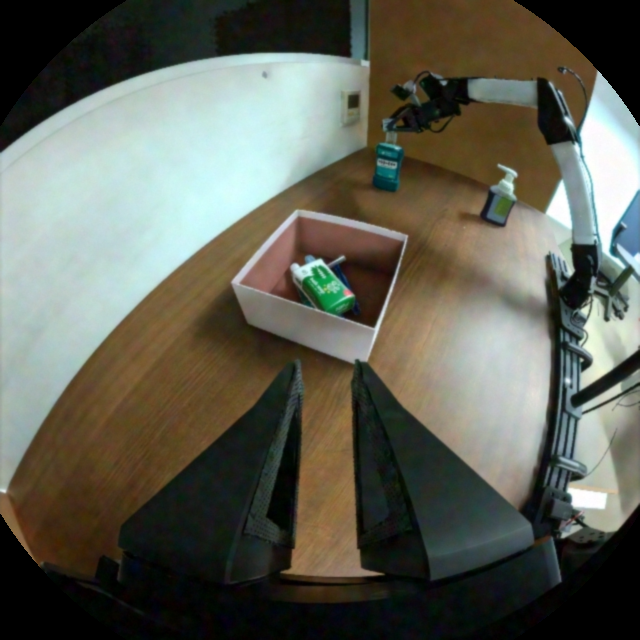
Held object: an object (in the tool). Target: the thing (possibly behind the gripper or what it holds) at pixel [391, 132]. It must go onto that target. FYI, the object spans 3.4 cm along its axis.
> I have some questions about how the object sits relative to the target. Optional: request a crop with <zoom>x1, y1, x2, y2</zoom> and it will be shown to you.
<zoom>340, 80, 440, 180</zoom>
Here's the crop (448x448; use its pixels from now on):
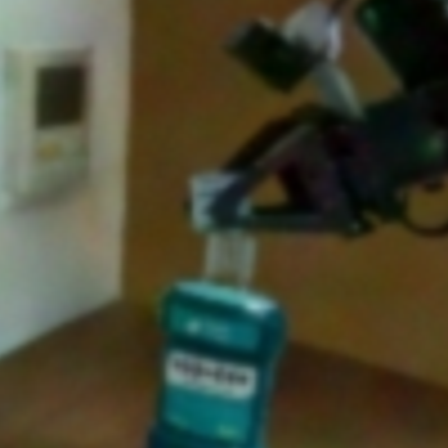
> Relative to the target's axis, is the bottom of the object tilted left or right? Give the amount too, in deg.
9° right
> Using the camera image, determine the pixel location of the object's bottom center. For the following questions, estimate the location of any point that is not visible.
(223, 229)
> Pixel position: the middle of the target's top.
(232, 236)
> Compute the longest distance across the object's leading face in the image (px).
56
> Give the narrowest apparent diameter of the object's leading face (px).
10
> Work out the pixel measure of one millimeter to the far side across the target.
0.3
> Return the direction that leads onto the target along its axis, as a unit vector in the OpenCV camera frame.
[0.02, 0.58, 0.81]
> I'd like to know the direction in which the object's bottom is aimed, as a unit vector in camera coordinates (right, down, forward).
[0.17, 0.61, 0.77]
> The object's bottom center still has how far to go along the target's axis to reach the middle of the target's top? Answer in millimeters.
Hard to tell at this size: about 0 to 61 mm. A closer look would help.
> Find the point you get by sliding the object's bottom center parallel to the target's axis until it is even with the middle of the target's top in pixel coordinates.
(222, 235)
